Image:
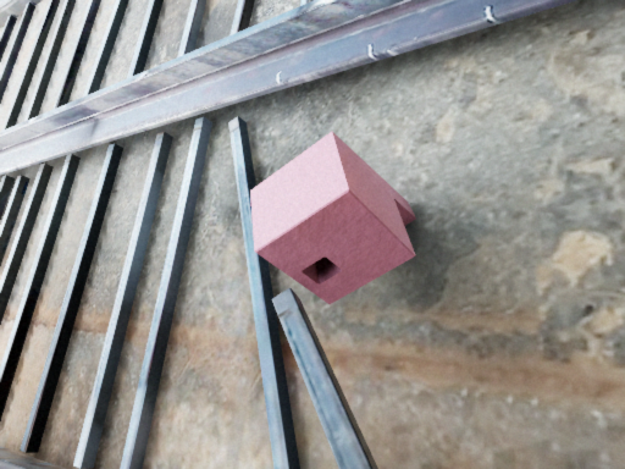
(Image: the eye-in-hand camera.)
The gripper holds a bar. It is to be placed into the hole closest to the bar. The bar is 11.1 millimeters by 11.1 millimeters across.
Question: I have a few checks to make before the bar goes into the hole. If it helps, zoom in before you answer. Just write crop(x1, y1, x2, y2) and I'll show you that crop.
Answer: crop(190, 230, 360, 400)
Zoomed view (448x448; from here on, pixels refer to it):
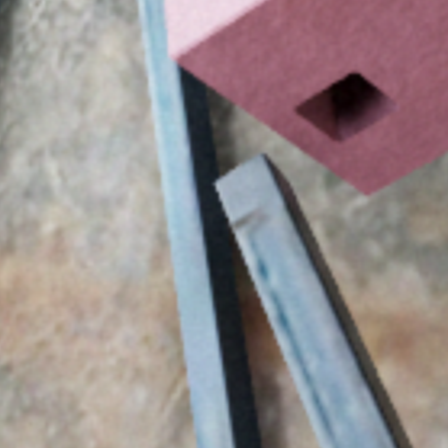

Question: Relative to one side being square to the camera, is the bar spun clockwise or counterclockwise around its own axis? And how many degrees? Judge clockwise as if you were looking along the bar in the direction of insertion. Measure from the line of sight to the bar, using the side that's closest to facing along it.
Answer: counterclockwise, 12 degrees

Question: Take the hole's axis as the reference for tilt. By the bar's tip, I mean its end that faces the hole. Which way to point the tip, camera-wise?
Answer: Toward the camera.

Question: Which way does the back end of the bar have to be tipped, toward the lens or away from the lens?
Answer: Away from the lens

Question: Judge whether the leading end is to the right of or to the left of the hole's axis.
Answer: left

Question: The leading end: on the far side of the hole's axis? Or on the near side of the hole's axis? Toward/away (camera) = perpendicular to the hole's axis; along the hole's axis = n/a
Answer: far side

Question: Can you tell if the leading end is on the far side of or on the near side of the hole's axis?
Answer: far side

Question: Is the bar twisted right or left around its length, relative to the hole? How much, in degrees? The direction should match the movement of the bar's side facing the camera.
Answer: right, 13 degrees

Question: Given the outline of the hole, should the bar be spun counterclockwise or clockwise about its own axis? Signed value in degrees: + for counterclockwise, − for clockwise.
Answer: 13

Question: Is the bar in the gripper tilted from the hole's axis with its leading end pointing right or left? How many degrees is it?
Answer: left, 12 degrees
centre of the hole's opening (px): [347, 108]
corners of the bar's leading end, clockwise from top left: [212, 181], [263, 149], [289, 181], [240, 212]
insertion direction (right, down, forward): [-0.13, -0.70, 0.70]
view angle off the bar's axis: 47 degrees
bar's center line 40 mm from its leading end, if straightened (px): [274, 372]
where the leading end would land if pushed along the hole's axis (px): [249, 163]
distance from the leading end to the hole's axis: 22.8 mm
